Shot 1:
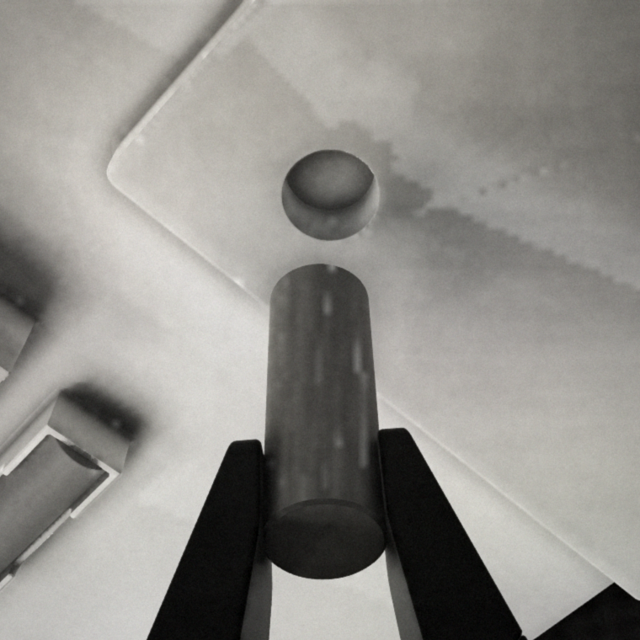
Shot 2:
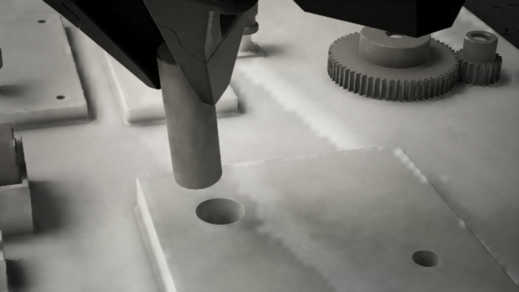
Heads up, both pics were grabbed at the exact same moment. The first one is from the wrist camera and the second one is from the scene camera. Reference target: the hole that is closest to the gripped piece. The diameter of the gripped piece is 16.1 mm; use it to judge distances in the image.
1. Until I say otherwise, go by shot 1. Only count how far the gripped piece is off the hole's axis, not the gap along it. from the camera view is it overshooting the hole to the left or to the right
to the left
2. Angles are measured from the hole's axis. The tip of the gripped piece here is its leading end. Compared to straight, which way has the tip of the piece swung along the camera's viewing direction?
Toward the camera
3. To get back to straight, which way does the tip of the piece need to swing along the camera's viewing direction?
Away from the camera
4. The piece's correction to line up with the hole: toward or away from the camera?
Toward
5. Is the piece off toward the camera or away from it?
away
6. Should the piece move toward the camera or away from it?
toward
